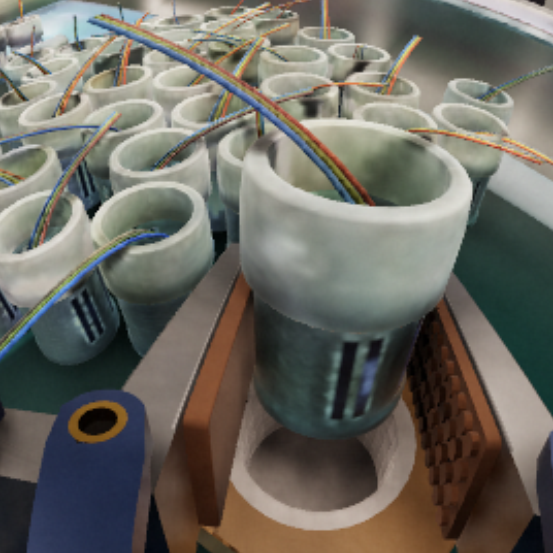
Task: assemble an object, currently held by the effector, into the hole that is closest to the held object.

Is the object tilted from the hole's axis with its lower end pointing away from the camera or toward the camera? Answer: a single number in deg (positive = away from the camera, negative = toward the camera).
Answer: -5
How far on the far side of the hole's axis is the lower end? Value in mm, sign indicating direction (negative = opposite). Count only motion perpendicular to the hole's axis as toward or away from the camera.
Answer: 12.8
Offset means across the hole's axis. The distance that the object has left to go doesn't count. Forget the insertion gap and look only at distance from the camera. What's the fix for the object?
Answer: Move it toward the camera.
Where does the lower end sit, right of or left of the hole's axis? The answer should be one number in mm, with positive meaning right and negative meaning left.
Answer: 0.1
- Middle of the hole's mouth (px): (318, 433)
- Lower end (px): (327, 376)
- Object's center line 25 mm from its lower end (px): (340, 292)
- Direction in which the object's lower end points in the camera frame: [-0.13, 0.63, 0.77]
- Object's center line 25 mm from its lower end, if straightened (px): (338, 301)
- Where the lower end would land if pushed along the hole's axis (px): (326, 384)
